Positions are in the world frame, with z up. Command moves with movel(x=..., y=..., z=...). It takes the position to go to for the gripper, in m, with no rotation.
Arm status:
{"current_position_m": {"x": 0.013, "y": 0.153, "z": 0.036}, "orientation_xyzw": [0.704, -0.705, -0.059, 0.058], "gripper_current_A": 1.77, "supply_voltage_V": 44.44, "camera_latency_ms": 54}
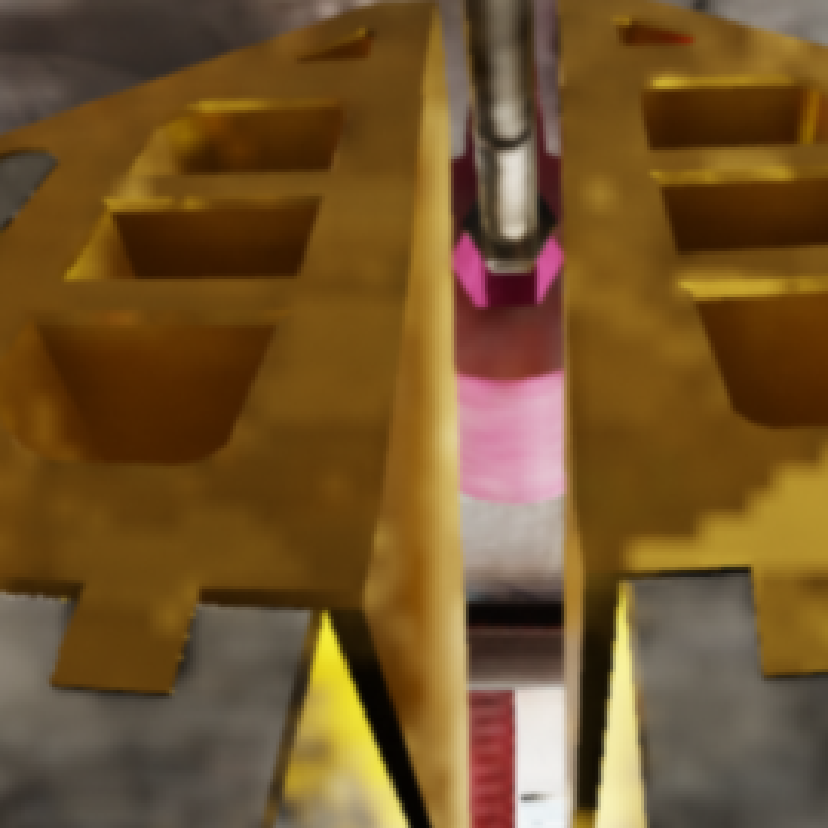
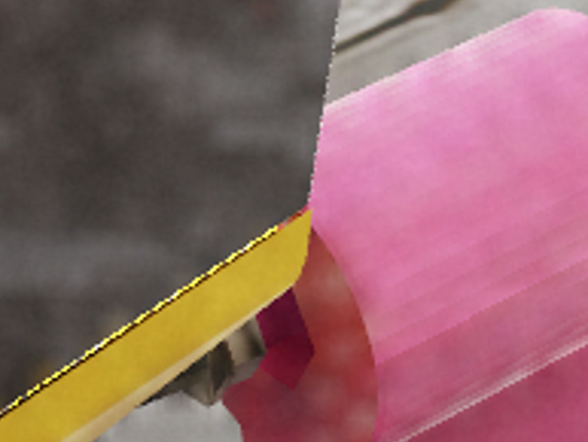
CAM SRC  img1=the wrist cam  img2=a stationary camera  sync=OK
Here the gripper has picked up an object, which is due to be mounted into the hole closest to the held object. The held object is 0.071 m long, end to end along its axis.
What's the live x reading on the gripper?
0.013 m
